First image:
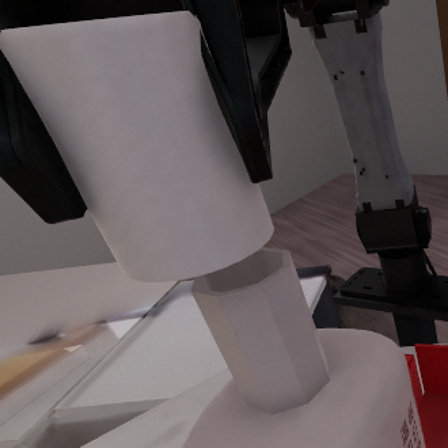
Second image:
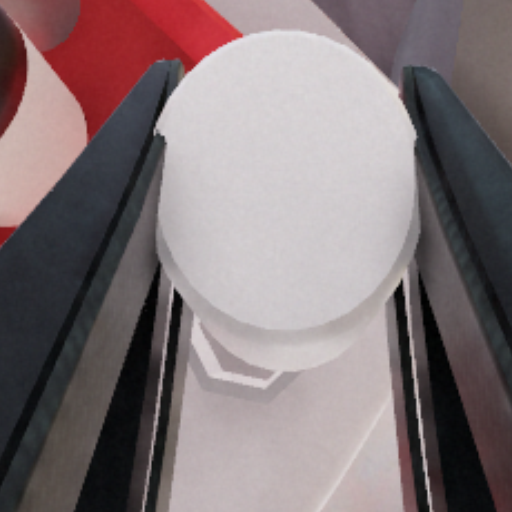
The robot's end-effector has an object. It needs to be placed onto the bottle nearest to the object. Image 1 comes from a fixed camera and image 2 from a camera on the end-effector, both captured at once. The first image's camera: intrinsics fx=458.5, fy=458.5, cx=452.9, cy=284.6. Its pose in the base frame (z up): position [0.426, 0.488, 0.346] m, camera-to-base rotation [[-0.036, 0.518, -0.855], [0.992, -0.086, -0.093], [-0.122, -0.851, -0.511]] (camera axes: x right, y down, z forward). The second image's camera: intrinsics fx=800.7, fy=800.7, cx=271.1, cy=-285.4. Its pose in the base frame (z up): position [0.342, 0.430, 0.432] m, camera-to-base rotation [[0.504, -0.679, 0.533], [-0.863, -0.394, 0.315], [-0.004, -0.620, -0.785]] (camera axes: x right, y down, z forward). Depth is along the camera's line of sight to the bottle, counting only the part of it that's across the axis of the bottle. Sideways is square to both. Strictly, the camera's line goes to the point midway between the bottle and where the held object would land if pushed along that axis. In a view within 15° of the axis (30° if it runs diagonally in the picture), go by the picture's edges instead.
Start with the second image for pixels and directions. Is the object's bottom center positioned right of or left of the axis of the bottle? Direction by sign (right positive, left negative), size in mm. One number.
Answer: 5

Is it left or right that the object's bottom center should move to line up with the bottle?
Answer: Left

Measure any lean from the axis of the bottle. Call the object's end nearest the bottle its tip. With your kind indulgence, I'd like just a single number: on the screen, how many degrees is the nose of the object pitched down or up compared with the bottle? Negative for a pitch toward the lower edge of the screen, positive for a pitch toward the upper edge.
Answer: -3°

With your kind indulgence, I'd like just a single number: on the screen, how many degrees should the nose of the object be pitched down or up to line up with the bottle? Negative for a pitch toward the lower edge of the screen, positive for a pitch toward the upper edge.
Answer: +3°

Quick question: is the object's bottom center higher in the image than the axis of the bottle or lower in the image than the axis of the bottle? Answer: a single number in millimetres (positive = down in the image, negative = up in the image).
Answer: -6
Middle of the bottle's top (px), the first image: [242, 269]
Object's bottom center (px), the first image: [201, 244]
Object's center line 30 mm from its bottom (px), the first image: [123, 66]
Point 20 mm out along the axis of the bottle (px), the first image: [204, 176]
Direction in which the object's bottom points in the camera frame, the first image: [0.09, 0.84, 0.54]
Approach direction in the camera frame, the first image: [0.12, 0.85, 0.51]
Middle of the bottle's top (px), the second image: [249, 298]
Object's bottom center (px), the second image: [285, 234]
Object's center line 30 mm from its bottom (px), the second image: [284, 182]
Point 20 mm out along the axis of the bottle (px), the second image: [244, 289]
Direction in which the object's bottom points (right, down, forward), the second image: [0.02, 0.66, 0.75]
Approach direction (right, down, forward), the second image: [0.00, 0.62, 0.78]
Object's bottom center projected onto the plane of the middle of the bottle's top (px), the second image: [284, 243]
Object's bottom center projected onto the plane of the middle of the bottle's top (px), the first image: [221, 288]
